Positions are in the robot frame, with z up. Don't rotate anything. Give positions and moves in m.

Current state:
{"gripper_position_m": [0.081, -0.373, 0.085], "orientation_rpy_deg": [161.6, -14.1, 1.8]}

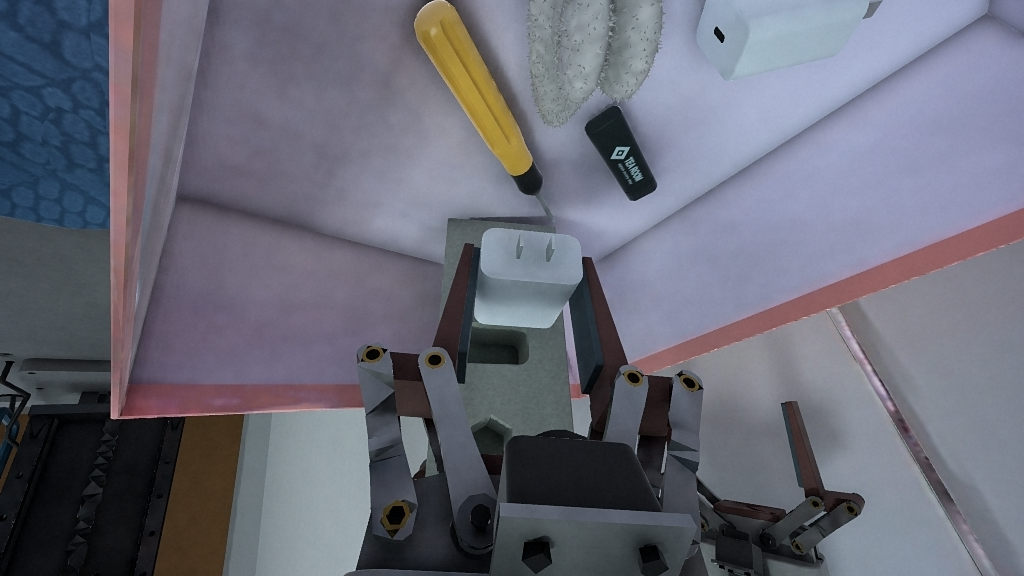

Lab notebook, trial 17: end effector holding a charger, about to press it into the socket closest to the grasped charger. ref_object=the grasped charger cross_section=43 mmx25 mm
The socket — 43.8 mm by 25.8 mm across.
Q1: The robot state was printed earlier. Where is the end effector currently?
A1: [0.081, -0.373, 0.085]

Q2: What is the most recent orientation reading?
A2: [161.6, -14.1, 1.8]
